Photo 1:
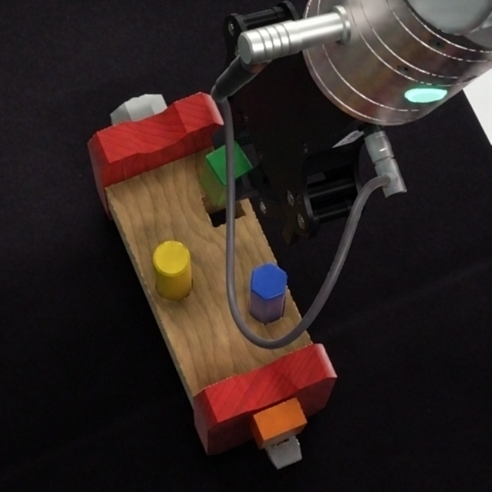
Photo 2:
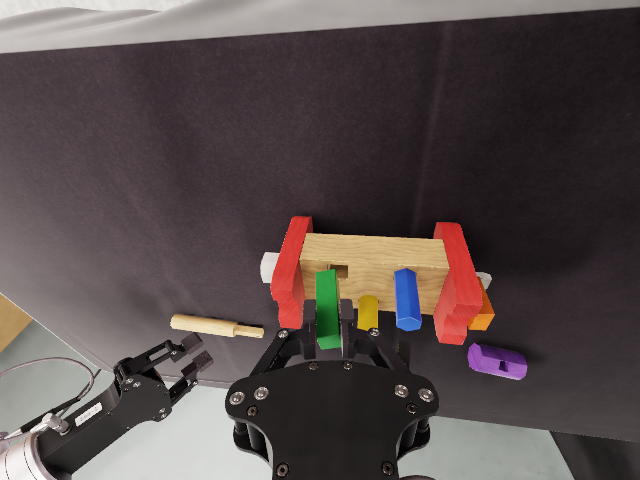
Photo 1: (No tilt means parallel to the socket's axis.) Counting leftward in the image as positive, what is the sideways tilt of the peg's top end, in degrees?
-4°
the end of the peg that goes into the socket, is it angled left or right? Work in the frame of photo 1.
left
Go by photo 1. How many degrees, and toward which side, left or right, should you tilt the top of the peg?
4 degrees, left
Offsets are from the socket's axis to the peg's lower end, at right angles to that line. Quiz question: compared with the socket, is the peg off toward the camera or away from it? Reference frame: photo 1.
Away from it
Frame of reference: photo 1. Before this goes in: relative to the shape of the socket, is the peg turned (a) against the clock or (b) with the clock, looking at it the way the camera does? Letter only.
a
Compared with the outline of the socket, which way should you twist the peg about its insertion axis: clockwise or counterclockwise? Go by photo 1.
Twist it clockwise.
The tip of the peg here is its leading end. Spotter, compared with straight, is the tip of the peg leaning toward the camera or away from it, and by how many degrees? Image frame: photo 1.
Away from the camera, 8°
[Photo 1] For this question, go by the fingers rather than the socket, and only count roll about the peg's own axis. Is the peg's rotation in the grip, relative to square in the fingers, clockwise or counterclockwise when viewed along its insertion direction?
Counterclockwise
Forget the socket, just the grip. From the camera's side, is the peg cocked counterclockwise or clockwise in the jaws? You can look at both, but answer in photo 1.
counterclockwise
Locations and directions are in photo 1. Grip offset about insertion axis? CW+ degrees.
-13°
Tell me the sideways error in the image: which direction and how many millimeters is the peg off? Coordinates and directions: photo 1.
Left, 1.3 mm
